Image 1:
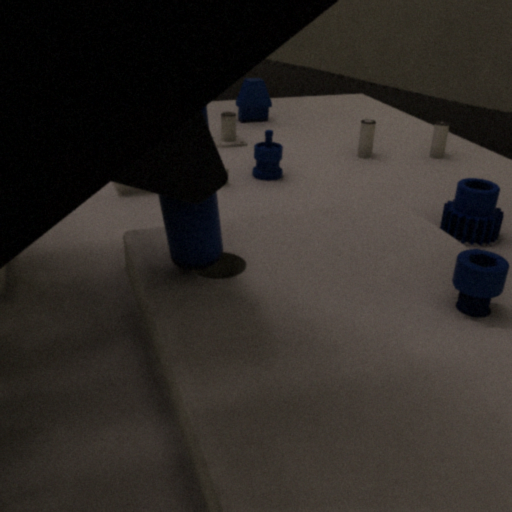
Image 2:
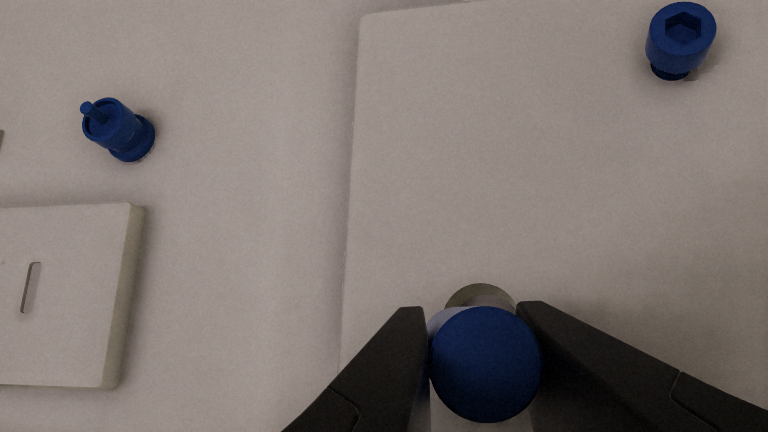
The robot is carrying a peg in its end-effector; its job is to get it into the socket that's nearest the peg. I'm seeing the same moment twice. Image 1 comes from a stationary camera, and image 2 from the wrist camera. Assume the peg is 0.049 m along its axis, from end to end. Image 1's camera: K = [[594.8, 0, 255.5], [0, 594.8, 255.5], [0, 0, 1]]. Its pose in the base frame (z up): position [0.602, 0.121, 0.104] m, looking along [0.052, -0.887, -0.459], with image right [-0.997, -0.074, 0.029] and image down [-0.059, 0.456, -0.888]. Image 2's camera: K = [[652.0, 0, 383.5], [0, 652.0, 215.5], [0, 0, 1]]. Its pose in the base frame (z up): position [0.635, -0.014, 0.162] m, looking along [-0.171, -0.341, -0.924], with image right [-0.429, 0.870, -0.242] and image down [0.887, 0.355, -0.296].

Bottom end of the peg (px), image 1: (197, 253)
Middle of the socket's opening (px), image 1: (218, 264)
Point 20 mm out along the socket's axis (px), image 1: (218, 202)
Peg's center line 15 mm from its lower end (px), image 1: (190, 213)
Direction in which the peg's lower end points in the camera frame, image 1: [0.05, 0.74, 0.67]
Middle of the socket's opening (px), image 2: (480, 321)
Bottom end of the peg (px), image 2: (458, 344)
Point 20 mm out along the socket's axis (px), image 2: (469, 306)
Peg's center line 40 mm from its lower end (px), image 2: (479, 359)
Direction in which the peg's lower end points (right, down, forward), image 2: [0.03, 0.14, 0.99]
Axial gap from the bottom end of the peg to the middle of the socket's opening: 2.4 mm
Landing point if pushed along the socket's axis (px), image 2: (459, 345)
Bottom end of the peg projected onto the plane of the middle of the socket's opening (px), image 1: (197, 260)

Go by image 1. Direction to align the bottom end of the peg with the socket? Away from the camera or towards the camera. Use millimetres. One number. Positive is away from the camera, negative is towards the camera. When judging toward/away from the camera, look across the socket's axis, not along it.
-3.0

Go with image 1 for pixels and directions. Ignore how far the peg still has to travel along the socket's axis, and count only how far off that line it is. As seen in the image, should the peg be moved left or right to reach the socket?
Right

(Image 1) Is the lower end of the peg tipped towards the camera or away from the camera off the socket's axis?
Away

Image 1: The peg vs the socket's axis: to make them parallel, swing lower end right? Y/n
No
